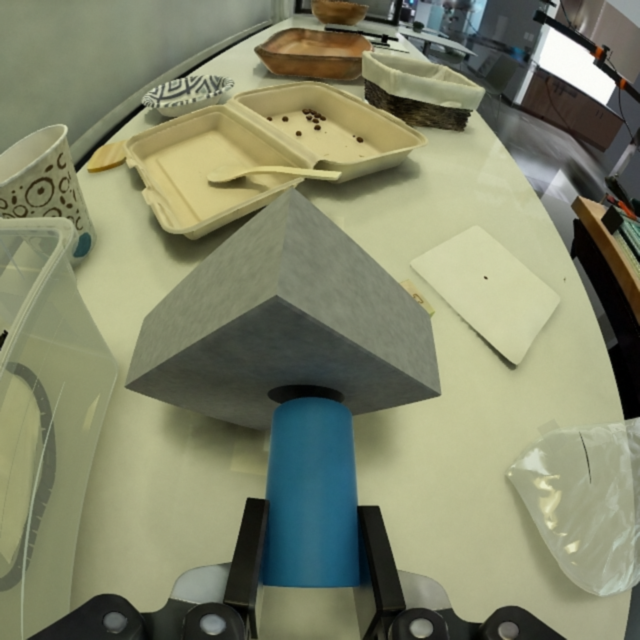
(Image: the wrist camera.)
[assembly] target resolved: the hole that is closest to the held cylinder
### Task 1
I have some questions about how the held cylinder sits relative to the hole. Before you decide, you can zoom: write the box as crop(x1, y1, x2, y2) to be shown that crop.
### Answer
crop(90, 270, 460, 640)
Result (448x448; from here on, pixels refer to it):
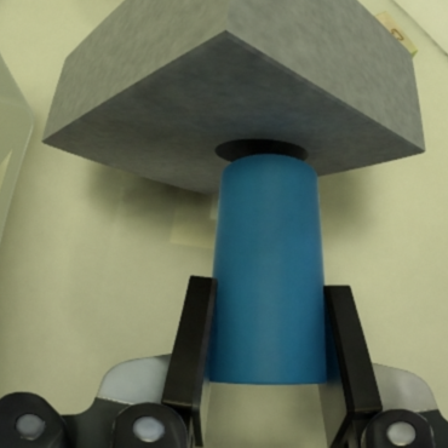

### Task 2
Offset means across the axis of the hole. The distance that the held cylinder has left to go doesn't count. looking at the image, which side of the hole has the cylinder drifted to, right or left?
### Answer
right

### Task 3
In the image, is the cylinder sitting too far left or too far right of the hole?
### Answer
Right

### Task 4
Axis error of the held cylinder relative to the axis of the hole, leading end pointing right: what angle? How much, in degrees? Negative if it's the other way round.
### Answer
-1.0

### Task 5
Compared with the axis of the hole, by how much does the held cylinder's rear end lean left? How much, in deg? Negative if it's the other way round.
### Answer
-1.0

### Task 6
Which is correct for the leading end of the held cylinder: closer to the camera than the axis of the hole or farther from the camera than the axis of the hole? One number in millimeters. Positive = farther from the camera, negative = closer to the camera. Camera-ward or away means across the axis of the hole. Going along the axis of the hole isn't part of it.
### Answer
-5.9

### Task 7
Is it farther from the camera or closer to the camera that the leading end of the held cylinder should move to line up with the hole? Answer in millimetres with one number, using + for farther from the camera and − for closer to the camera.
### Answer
5.9

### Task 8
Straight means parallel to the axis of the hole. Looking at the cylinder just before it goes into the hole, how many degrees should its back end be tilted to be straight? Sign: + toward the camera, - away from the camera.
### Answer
-16.5°

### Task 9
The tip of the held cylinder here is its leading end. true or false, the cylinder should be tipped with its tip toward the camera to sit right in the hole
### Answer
true

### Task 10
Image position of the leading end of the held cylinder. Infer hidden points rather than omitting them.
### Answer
(269, 179)

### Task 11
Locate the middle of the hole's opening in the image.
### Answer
(261, 154)

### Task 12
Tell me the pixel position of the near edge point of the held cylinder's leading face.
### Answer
(270, 152)

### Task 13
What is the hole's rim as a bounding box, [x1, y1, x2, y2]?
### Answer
[215, 138, 308, 167]

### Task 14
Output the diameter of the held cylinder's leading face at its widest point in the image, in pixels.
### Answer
97 px

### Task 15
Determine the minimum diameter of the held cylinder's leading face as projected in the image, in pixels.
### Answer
48 px

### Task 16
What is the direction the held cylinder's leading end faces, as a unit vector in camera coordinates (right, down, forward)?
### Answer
[0.00, -0.67, 0.74]

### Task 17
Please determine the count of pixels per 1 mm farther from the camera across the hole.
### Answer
0.9

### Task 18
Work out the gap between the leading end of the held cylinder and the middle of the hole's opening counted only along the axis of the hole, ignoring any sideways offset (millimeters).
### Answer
9.6 mm

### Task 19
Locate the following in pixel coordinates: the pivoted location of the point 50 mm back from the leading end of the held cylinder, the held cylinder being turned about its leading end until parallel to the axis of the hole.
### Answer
(263, 347)

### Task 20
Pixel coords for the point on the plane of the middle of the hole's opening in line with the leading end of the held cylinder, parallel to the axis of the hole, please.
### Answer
(270, 149)
